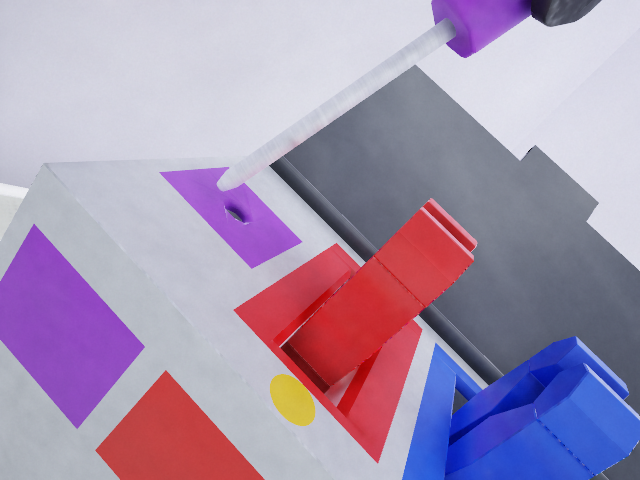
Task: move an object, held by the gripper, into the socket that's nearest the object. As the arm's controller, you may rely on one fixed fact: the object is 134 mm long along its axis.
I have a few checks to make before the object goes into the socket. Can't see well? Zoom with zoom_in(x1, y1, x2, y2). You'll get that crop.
zoom_in(140, 80, 330, 270)
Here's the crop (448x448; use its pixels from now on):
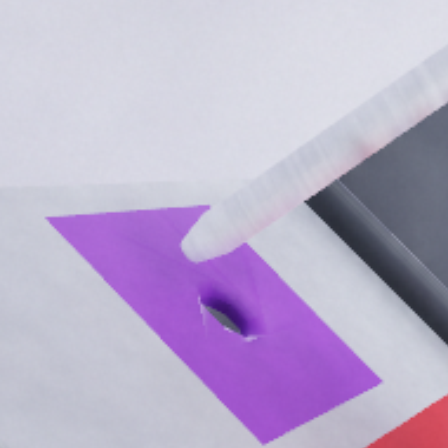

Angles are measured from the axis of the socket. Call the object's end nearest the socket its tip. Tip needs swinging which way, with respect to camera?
Away from the camera.

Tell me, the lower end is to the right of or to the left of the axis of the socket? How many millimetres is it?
8 mm left

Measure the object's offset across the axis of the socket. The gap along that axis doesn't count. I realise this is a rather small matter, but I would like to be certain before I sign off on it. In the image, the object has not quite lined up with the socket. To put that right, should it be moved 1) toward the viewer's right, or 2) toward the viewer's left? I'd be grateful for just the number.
1

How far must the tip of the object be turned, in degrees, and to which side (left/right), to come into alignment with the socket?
17 degrees, right

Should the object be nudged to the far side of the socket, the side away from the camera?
Yes
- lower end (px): (186, 254)
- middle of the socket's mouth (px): (232, 308)
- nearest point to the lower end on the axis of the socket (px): (259, 275)
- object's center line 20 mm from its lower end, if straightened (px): (294, 112)
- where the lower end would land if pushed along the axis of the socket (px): (159, 290)
